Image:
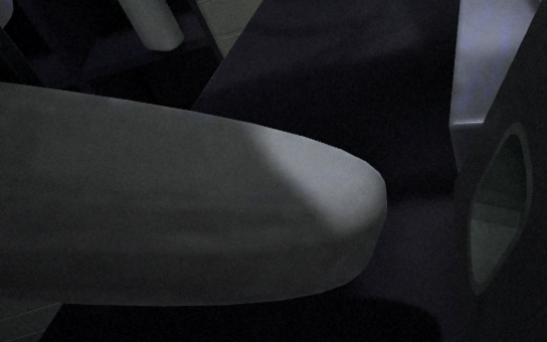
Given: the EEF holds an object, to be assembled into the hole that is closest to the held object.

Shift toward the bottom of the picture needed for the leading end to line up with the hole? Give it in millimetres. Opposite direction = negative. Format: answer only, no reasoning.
-10.5
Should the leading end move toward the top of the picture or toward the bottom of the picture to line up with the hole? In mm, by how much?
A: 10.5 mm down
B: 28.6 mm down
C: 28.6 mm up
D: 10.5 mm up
D
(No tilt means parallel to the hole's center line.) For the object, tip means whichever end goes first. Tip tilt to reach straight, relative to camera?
4.2° toward the camera.
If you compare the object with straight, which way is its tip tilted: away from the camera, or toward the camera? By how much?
Away from the camera, 4.2 degrees
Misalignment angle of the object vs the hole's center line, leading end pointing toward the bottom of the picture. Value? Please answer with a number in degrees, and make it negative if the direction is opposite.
-5.9
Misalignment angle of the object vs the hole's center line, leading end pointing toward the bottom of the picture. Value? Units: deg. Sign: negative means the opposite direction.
-5.9
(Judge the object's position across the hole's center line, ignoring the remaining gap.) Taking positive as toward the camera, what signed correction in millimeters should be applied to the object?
+2.7 mm
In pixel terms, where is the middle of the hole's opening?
(495, 208)
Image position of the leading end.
(379, 225)
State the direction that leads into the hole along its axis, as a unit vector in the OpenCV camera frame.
[0.97, 0.23, 0.08]
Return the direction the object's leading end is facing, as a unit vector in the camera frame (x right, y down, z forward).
[0.98, 0.14, 0.17]
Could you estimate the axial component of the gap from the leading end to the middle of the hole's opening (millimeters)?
28.3
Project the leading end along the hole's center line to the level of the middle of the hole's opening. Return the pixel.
(485, 248)
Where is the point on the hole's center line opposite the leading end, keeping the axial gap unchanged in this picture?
(389, 185)
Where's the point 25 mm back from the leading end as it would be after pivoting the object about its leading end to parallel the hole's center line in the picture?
(283, 205)
